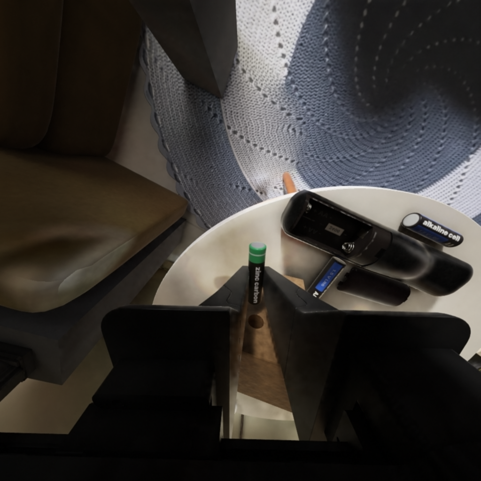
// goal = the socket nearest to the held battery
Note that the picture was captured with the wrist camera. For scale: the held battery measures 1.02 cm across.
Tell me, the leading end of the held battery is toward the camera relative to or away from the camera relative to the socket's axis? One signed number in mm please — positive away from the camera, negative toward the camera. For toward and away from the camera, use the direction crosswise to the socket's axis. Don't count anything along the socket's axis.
7.1
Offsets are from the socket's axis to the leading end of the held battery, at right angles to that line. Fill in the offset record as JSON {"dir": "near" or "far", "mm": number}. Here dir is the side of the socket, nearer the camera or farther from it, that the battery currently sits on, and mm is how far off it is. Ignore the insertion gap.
{"dir": "far", "mm": 7.1}
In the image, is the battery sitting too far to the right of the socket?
No
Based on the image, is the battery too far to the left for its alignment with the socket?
Yes
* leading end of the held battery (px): x=253, y=300
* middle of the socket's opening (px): x=255, y=321
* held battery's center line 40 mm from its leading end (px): x=257, y=251
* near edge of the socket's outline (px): x=254, y=328
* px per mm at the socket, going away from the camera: 1.2
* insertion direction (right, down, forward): [-0.13, 0.90, 0.42]
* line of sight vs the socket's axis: 40°
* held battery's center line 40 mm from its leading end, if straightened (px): x=264, y=251
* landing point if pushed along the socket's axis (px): x=251, y=311
